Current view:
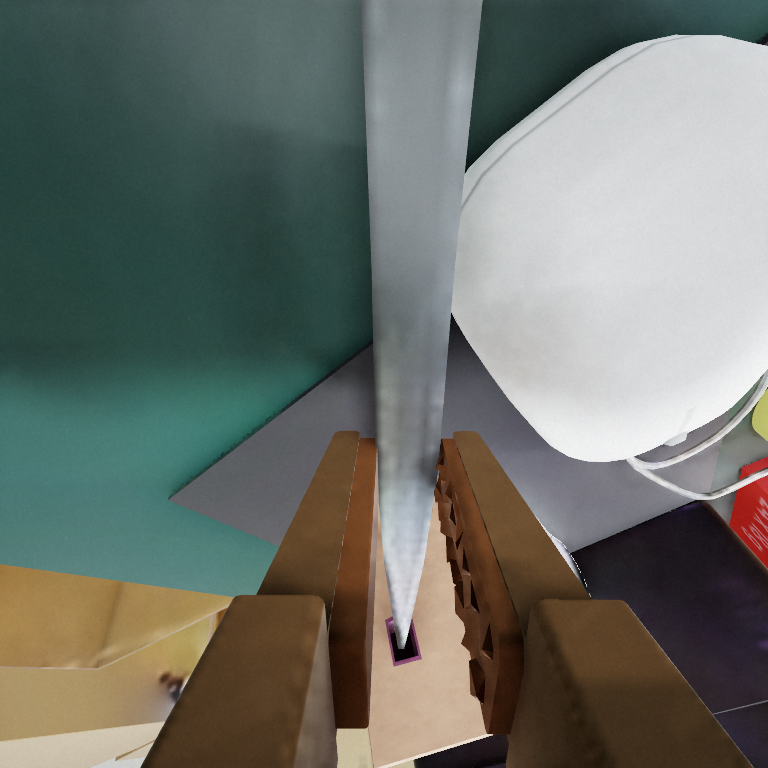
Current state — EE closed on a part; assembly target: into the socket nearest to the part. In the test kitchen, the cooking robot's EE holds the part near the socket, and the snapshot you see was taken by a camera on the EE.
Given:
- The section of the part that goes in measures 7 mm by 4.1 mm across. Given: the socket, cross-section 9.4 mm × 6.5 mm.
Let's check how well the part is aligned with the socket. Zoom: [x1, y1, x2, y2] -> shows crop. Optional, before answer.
[350, 580, 470, 700]
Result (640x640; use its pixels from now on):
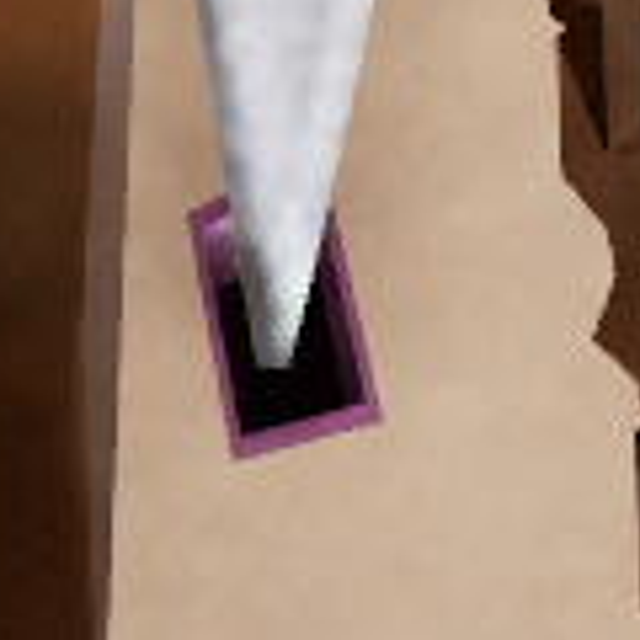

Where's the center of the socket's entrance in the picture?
(280, 309)

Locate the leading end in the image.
(271, 288)

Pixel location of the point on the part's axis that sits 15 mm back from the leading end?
(275, 143)

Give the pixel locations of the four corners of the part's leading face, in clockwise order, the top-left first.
(252, 213), (286, 213), (290, 367), (254, 367)

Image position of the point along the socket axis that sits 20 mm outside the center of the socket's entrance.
(280, 206)

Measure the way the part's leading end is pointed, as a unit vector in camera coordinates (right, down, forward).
[0.01, 0.83, 0.56]

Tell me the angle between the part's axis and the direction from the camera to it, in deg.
22

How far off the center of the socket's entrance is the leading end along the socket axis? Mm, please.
Can't tell exactly when looking along the axis: probably 0 to 4 mm. A look from the side would settle it.

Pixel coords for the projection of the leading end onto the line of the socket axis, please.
(280, 301)

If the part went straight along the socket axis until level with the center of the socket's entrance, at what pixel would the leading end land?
(271, 296)

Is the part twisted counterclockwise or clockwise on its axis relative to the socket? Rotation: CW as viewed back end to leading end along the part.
Clockwise

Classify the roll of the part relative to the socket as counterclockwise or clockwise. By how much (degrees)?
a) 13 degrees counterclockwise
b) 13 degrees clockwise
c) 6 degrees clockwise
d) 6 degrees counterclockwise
b

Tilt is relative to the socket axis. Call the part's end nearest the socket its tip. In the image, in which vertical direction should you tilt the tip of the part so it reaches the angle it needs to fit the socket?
Up

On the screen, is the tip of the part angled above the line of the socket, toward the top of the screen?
No
